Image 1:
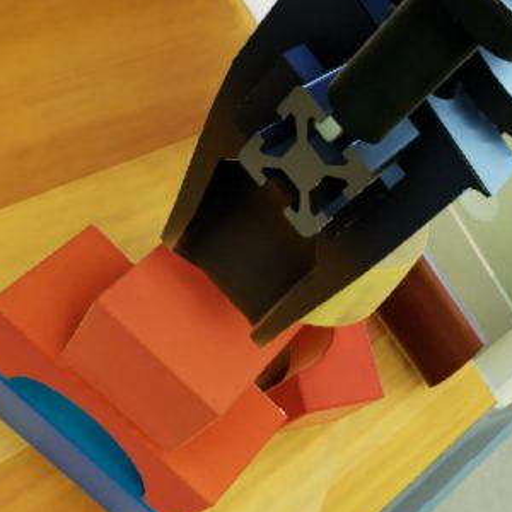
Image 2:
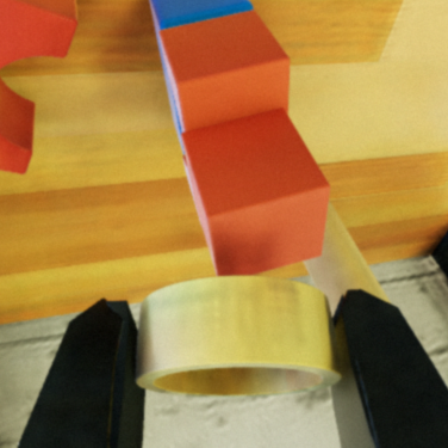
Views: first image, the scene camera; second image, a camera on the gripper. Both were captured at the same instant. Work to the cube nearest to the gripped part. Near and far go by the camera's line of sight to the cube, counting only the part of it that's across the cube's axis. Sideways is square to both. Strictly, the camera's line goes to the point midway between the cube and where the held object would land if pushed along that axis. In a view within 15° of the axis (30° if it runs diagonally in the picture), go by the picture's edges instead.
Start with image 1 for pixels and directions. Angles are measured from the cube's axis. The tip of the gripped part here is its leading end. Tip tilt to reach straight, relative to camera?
14.2° away from the camera.
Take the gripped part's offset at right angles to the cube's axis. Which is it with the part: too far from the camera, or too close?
Too far from the camera, 14 mm.
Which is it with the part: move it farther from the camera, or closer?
Move it closer to the camera, 14 mm.
